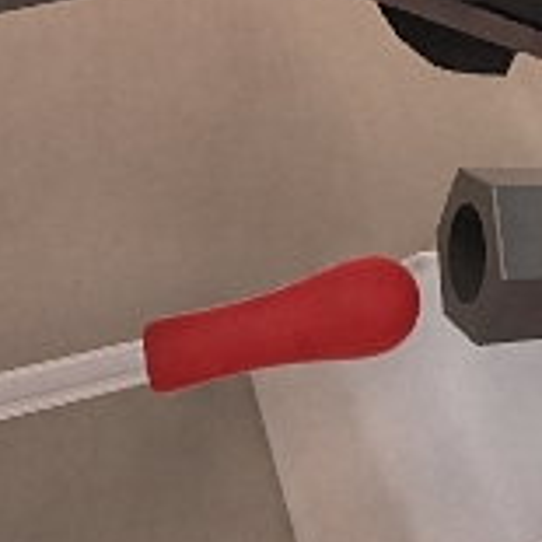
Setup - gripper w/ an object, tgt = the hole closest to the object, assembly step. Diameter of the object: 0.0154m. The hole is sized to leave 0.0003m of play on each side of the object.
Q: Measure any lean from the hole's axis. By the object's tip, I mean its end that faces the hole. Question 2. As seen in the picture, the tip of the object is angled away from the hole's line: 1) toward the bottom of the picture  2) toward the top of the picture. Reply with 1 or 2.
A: 2
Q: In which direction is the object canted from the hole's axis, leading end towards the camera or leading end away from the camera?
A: Towards
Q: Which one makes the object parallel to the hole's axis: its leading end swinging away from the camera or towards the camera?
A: Away
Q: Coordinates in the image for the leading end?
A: (419, 293)
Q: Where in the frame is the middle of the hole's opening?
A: (466, 253)
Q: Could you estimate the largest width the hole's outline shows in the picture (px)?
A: 102 px
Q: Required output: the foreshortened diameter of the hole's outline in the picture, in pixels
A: 38 px
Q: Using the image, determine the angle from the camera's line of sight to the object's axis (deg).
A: 85 degrees
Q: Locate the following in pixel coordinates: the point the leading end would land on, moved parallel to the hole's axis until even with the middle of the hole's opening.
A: (458, 290)
